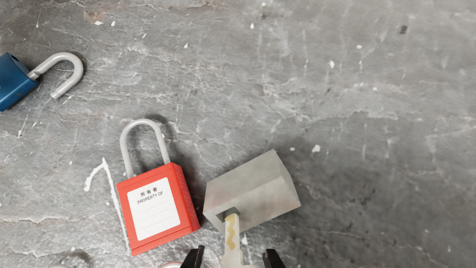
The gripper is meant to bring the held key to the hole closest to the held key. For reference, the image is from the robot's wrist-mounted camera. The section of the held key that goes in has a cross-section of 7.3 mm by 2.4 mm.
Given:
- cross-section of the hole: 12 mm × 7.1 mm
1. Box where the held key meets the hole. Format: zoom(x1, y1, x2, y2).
zoom(180, 168, 280, 268)
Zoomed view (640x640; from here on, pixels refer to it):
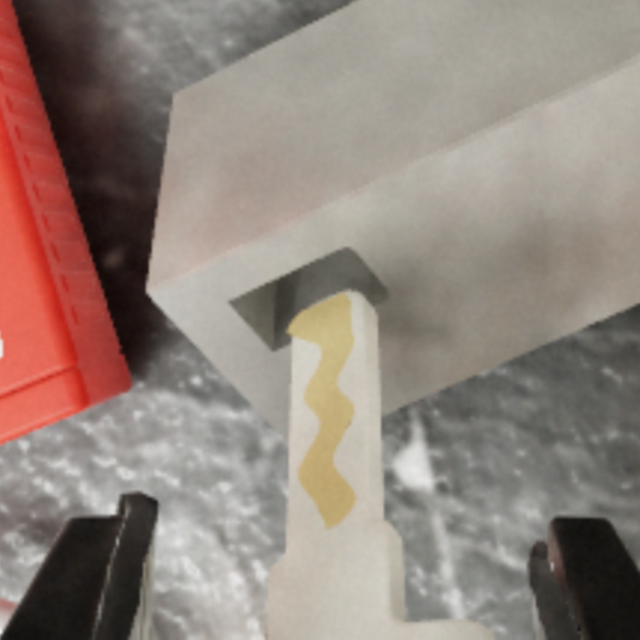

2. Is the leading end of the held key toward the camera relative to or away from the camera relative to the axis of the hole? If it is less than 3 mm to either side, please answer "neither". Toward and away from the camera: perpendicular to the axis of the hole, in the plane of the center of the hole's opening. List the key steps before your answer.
Leading end at [332, 305], hole at [310, 299]
Gap along the axis ≈ 1.3 mm
Pushed straight in, it lands at [332, 293]
Its miss has a component of 6.0 px toward the camera
Scale that way ≈ 8.72 px/mm
Offset = 6.0 / 8.72 = 0.7 mm
So: neither

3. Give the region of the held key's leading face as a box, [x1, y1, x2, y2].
[288, 279, 375, 330]

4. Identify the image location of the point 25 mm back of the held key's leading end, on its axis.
[331, 581]

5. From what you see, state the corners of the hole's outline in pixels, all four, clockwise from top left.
[226, 301], [349, 244], [393, 297], [273, 352]

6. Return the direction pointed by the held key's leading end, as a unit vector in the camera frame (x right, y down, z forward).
[-0.02, -0.44, 0.90]

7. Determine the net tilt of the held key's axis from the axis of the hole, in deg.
2°
